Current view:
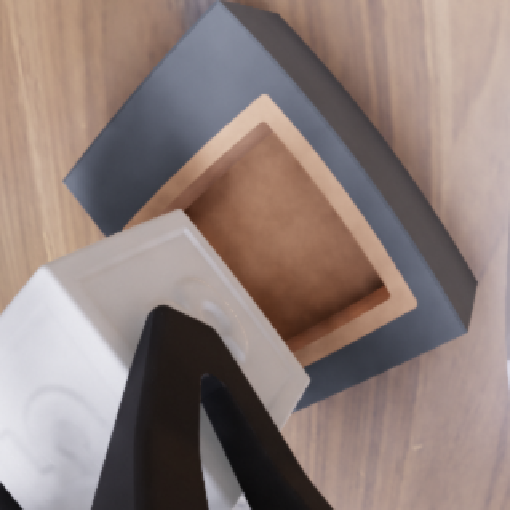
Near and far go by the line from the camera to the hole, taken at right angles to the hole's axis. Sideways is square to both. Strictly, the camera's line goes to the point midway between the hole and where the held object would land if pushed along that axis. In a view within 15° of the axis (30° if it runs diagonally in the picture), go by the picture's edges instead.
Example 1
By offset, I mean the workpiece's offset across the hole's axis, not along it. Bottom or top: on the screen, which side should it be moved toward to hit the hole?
top
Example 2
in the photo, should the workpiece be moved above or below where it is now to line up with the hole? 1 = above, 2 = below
1
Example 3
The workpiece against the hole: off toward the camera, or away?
away
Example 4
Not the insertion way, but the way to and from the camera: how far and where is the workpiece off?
15.0 mm too far from the camera
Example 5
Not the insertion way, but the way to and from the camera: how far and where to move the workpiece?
15.0 mm closer to the camera
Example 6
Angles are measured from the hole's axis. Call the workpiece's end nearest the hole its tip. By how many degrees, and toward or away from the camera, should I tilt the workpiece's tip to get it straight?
6.5 degrees, toward the camera.
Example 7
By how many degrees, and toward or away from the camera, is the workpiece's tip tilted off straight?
6.5 degrees, away from the camera.
